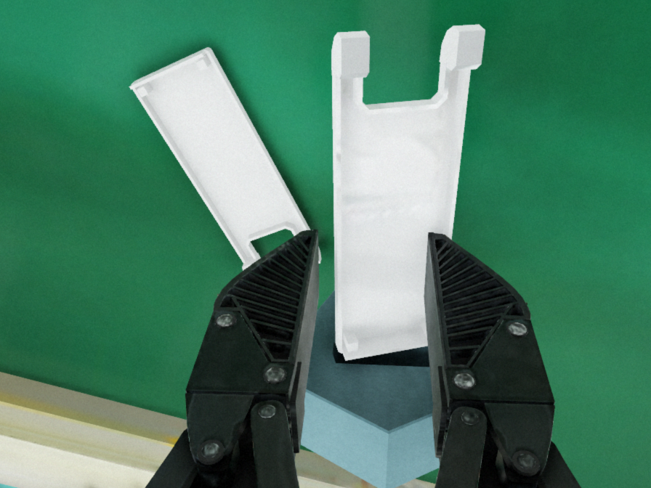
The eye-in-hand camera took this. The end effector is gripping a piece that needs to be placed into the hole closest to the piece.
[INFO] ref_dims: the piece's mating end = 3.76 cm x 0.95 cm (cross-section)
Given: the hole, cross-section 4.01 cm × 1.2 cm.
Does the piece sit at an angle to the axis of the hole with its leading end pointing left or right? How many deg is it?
0.1 degrees left

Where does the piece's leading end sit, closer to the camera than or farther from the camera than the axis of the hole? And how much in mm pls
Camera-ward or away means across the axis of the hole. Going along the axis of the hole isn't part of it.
1.7 mm farther

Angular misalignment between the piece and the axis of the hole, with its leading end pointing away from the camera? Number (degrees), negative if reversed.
-0.3

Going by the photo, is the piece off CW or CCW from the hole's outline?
It's off 18.0° CCW.

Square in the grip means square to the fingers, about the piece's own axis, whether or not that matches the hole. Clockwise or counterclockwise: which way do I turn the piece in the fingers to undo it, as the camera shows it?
clockwise

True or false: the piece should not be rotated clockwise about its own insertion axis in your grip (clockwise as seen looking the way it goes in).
False

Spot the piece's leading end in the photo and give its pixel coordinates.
(389, 343)

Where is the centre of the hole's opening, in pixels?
(389, 353)

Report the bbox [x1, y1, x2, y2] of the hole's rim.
[332, 339, 446, 367]

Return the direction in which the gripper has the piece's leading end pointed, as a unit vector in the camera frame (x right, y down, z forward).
[-0.01, 0.83, 0.55]

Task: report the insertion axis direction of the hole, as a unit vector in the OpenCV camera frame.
[-0.01, 0.83, 0.56]

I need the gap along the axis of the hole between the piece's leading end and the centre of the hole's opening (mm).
3.3

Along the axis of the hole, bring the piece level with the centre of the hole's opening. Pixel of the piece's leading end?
(389, 350)

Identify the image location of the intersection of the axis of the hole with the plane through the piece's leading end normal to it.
(389, 346)

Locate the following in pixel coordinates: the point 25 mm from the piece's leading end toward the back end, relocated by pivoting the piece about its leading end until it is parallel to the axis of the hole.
(392, 286)

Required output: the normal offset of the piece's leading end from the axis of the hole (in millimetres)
1.7
